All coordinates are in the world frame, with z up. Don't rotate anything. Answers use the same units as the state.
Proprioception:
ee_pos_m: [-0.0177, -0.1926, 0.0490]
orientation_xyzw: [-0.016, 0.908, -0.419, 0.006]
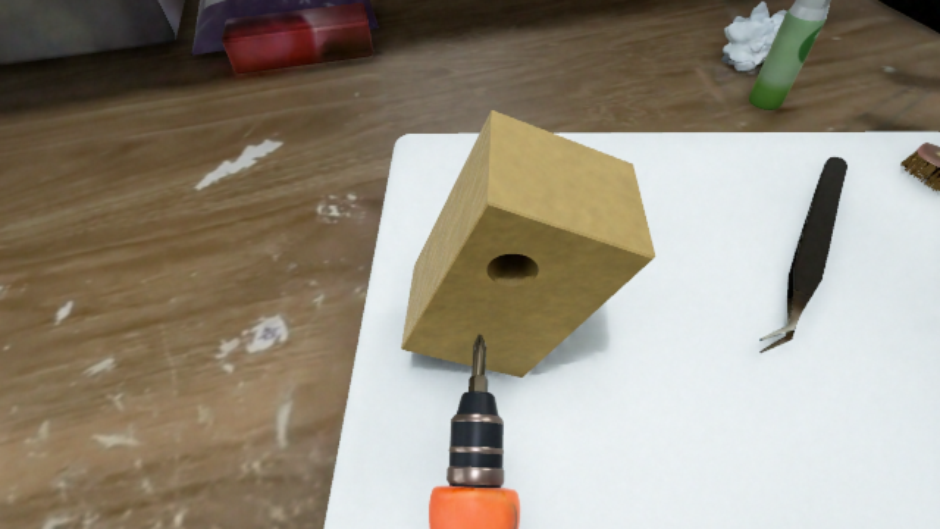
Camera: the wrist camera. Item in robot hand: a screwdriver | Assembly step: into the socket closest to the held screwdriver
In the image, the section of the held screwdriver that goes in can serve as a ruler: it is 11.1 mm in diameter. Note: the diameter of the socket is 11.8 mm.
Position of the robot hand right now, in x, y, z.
[-0.0177, -0.1926, 0.0490]
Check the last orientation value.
[-0.016, 0.908, -0.419, 0.006]
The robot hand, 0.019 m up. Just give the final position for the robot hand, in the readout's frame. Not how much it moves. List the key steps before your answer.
Now at [-0.0177, -0.1926, 0.0490]
Move by [0.0000, 0.0000, 0.0190]
x: -0.0177 + 0.0000 = -0.0177
y: -0.1926 + 0.0000 = -0.1926
z: 0.0490 + 0.0190 = 0.0680
Final answer: [-0.0177, -0.1926, 0.0680]
